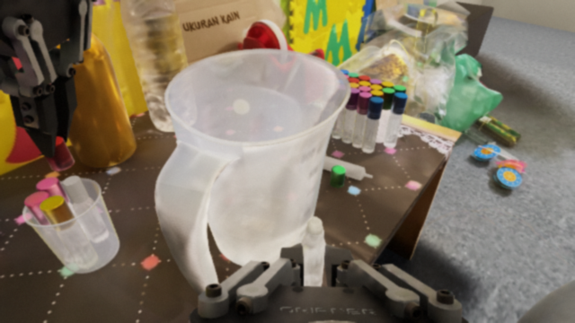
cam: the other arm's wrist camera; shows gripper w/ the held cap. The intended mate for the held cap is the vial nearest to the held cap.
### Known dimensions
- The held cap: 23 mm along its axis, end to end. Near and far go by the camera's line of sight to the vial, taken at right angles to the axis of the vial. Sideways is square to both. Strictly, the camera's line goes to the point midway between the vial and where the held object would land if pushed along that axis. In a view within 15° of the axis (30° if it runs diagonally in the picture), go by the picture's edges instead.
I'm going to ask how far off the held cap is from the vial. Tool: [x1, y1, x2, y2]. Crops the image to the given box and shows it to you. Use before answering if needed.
[20, 120, 120, 220]
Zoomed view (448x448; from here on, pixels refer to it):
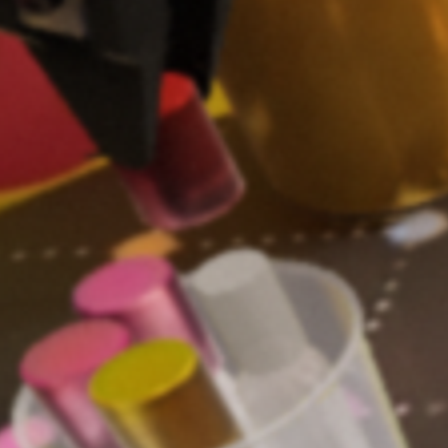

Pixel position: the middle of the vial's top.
[229, 270]

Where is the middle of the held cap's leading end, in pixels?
[193, 200]

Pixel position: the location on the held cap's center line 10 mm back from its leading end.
[170, 157]

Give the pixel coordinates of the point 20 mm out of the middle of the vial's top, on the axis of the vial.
[185, 186]

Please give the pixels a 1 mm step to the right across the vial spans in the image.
6.2

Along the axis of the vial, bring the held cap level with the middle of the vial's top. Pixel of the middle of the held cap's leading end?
[222, 254]

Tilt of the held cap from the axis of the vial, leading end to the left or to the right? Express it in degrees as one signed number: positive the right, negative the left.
0

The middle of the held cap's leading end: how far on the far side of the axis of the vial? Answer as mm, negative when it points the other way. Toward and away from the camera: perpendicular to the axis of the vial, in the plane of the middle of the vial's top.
6.1

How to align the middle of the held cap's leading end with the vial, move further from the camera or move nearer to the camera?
nearer
